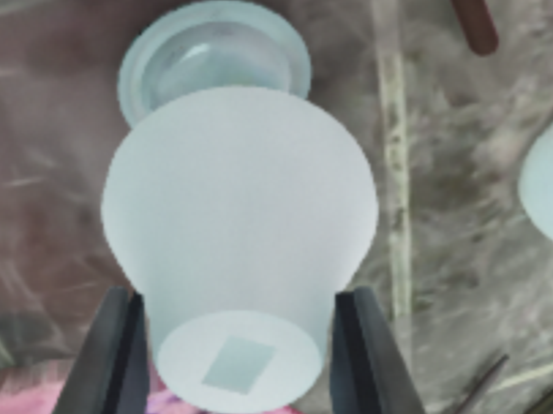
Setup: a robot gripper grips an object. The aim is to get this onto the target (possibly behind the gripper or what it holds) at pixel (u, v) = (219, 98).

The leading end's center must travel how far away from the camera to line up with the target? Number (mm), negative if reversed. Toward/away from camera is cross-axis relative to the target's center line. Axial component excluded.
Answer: -1
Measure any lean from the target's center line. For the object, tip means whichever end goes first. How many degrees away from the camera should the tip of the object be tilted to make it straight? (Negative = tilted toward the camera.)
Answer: -7°
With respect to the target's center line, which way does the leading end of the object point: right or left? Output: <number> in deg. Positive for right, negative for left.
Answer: +8
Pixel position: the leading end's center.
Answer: (239, 199)
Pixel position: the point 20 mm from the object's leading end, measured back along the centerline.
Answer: (239, 261)
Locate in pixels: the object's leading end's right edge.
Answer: (371, 178)
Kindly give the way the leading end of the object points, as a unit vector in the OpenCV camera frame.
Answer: [-0.01, -0.57, 0.82]
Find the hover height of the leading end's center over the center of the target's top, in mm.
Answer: 37
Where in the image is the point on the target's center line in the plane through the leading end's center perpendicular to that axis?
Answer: (243, 196)
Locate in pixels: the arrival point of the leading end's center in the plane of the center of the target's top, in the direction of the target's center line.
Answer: (216, 101)
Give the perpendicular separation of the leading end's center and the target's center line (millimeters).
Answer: 1
